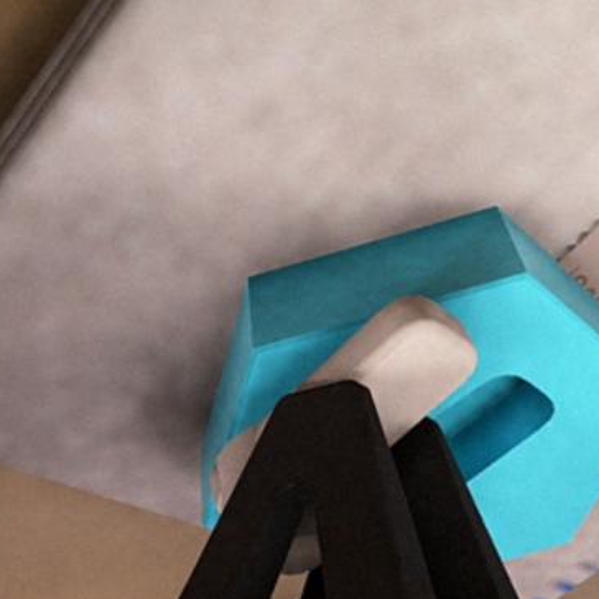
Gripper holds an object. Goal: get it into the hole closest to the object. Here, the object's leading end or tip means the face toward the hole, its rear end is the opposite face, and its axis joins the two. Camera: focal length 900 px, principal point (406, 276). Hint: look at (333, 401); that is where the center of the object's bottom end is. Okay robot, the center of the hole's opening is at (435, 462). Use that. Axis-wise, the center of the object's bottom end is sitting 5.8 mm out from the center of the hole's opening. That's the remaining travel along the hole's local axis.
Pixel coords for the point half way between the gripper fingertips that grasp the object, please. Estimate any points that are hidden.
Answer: (361, 405)
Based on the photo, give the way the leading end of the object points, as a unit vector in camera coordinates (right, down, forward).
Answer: [-0.31, -0.60, 0.74]
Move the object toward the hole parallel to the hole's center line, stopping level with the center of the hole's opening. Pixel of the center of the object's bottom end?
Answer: (328, 374)
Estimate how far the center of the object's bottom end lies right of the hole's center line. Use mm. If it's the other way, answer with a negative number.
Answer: -14.5
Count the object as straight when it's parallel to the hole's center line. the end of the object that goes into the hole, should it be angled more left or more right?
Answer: right
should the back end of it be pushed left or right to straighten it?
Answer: left
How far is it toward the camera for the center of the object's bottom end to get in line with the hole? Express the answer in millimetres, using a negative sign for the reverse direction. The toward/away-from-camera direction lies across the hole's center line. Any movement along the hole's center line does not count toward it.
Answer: -27.5
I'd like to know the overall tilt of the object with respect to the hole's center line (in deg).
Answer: 8°
